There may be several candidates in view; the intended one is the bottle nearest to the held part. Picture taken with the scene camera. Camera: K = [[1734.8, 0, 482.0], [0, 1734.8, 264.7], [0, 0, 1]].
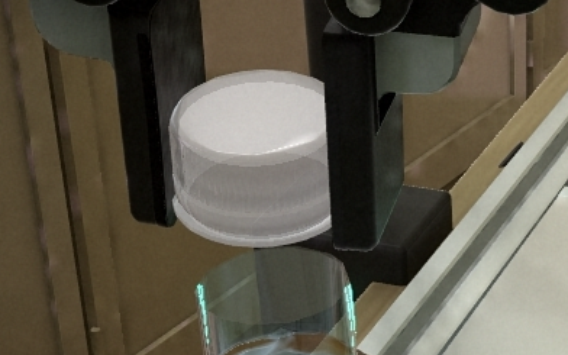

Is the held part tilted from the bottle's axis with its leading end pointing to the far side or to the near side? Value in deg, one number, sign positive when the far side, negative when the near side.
7
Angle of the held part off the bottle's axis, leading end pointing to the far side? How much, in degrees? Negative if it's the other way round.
7
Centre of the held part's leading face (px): (265, 193)
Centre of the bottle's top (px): (273, 283)
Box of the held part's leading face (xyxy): [173, 144, 356, 247]
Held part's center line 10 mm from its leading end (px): (260, 139)
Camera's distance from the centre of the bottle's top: 27.9 cm
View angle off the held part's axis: 56 degrees
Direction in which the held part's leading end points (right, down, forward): [0.00, 0.80, 0.60]
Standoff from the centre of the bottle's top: 16.2 mm
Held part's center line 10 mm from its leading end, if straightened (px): (259, 135)
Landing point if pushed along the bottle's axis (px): (274, 284)
